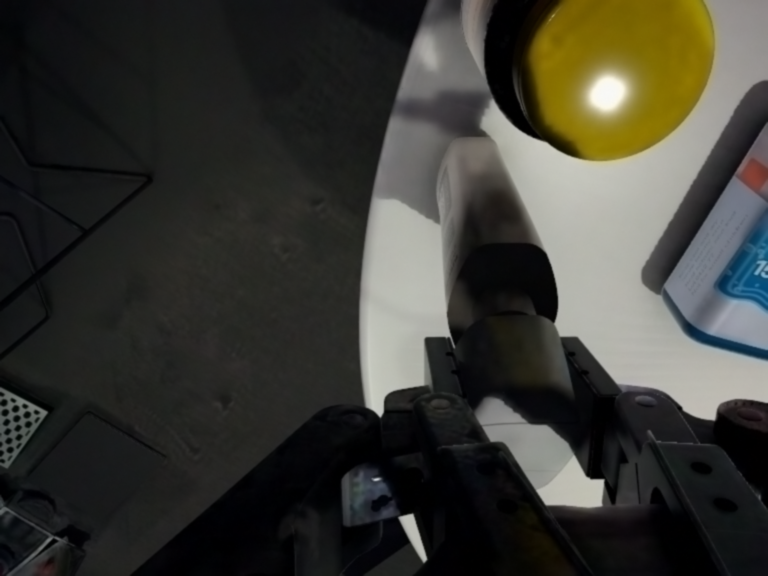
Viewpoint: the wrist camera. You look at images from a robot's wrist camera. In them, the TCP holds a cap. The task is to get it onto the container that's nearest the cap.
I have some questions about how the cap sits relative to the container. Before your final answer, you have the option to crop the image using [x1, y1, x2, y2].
[360, 240, 620, 500]
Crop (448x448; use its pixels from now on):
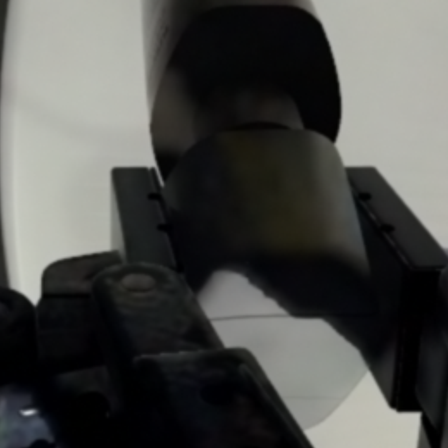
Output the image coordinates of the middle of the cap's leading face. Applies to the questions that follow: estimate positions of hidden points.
(247, 230)
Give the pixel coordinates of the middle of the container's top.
(257, 168)
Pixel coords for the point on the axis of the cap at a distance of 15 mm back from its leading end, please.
(264, 310)
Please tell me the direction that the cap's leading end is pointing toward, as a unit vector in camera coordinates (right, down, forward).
[-0.01, -0.68, 0.73]
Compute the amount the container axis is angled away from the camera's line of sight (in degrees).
38
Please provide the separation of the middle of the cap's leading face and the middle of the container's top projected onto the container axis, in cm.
0.64
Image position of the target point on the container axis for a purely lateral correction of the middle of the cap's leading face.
(264, 193)
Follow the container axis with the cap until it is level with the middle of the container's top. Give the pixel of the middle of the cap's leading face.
(242, 204)
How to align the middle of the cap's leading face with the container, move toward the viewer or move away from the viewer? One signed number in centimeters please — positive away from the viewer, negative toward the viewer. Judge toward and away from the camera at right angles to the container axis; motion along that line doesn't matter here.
-0.66
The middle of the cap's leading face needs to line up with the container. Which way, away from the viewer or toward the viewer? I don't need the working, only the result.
toward
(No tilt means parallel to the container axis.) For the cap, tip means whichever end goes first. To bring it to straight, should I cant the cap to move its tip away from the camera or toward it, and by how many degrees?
Tip away from the camera, 11°
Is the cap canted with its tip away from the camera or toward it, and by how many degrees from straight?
Tip toward the camera, 11°
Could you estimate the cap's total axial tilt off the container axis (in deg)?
11
